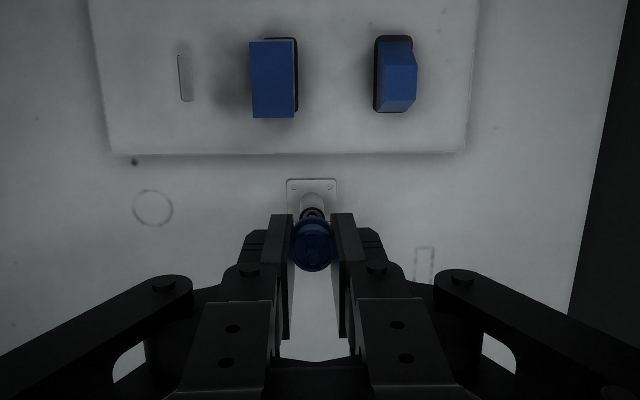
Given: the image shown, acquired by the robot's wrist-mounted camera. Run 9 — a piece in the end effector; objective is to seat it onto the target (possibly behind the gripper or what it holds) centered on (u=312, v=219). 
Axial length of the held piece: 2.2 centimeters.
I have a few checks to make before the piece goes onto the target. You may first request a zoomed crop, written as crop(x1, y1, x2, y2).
crop(240, 170, 370, 300)
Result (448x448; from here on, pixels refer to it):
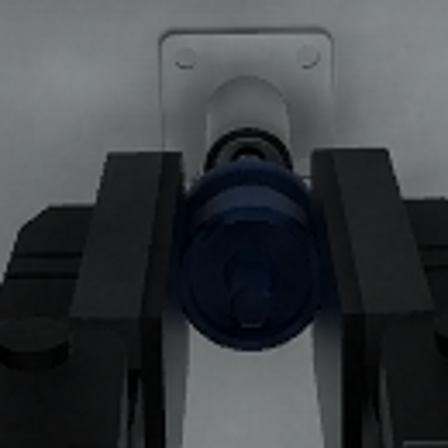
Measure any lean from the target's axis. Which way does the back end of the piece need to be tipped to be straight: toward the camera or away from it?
The back end needs to be tipped away from the camera.
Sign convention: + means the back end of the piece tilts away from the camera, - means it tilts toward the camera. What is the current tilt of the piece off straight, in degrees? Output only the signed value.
-8
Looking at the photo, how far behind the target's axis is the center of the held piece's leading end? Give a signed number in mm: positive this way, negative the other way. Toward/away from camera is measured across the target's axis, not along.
5
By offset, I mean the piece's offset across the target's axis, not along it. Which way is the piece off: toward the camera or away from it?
Away from the camera, 5 mm.
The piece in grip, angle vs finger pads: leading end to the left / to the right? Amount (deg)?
0°
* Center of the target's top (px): (248, 171)
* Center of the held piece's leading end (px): (249, 231)
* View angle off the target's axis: 22°
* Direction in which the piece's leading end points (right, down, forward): [-0.02, -0.21, 0.98]
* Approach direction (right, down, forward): [-0.02, -0.34, 0.94]
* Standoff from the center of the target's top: 2 mm
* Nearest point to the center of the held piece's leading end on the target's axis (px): (248, 178)
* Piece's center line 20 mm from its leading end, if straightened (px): (251, 329)
